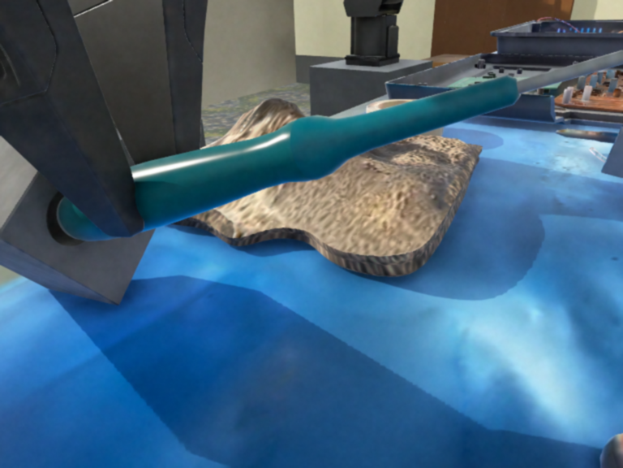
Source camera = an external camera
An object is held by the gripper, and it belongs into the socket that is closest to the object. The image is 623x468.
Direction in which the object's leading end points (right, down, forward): [-0.81, 0.13, 0.57]
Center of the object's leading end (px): [78, 216]
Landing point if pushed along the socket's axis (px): [73, 216]
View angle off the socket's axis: 43 deg
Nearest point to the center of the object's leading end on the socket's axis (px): [78, 216]
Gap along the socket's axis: 1.8 mm
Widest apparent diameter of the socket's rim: 62 px
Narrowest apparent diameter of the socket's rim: 51 px
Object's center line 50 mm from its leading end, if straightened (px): [233, 242]
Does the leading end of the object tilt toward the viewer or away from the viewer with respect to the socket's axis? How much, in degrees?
Away, 18 deg
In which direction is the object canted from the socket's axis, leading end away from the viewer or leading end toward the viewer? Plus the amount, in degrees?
Away, 18 deg
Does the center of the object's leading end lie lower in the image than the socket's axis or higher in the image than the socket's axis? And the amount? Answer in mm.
Lower, 0.1 mm
